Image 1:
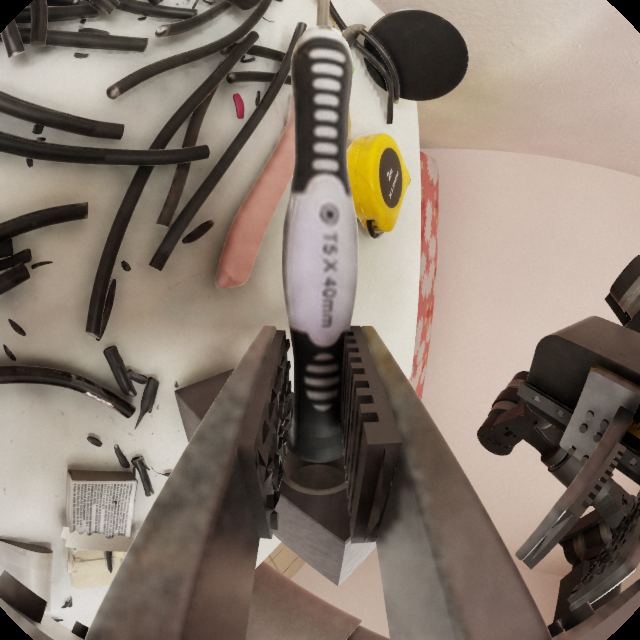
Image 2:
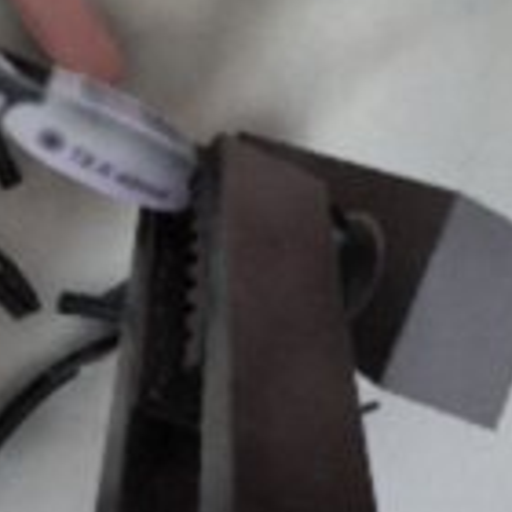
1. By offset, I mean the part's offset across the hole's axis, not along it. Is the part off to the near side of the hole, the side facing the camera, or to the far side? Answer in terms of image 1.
far
